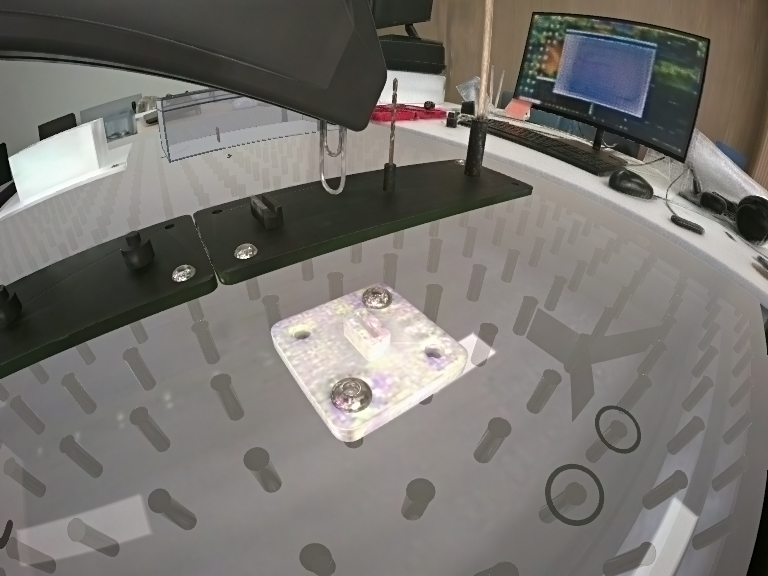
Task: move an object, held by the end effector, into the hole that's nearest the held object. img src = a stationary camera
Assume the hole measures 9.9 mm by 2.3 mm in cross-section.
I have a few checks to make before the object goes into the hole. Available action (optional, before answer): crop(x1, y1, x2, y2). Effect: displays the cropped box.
crop(190, 70, 530, 410)
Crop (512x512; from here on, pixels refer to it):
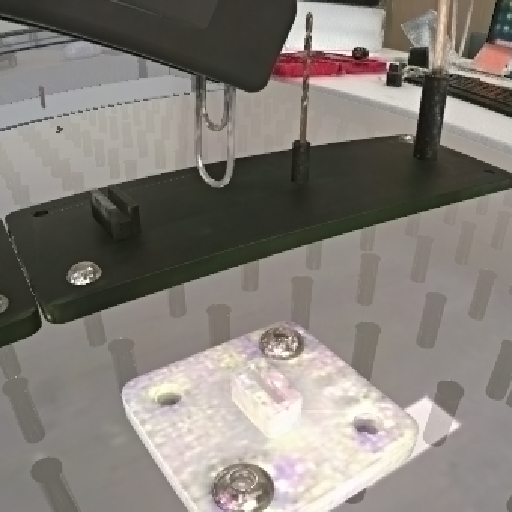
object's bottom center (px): [213, 186]
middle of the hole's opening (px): [265, 382]
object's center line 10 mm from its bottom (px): [214, 113]
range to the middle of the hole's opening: 8.3 cm
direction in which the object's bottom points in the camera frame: [-0.07, 0.81, 0.58]
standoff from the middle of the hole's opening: 32.2 mm
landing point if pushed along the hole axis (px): [220, 370]
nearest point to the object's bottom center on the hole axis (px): [270, 195]
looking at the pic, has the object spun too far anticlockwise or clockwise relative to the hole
anticlockwise
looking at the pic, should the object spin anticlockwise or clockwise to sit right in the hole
clockwise
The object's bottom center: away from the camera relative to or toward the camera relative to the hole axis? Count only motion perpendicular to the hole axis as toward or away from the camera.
away
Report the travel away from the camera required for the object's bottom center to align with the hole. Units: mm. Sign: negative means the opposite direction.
-3.2
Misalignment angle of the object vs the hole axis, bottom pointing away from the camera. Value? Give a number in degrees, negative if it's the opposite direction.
-1
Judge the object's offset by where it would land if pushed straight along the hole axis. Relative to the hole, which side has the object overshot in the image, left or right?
Left
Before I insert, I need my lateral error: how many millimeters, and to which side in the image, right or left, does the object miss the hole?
7.4 mm, left
